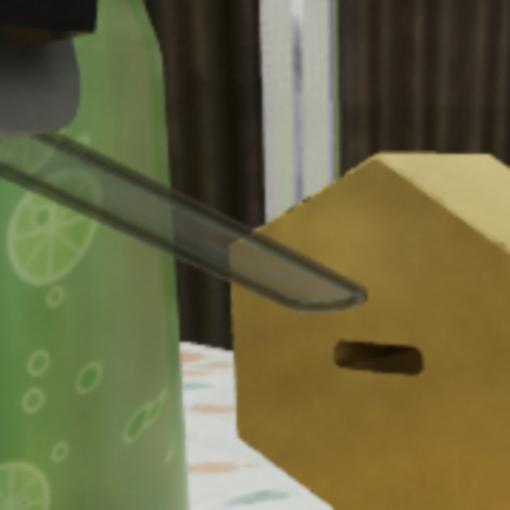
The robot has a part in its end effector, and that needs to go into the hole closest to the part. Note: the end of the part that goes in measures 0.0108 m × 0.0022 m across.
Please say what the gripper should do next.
Swing the part's back end 18° down in the image, pivoting on its leading end. Roll it 13° clockwise, as seen from its back end. Shift the part 6.9 mm down in the image. Then slide it straight in.
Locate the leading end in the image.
[342, 306]
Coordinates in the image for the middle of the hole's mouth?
[378, 358]
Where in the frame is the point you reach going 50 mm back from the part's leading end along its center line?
[54, 176]
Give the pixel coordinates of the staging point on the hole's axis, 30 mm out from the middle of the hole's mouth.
[248, 391]
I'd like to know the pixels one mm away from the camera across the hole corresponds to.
7.2
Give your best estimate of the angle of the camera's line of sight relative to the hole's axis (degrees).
28°
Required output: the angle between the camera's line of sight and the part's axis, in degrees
32°
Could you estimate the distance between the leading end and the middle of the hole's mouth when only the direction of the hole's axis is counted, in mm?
6.5 mm
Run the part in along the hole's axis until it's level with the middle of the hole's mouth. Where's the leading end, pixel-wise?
[367, 301]
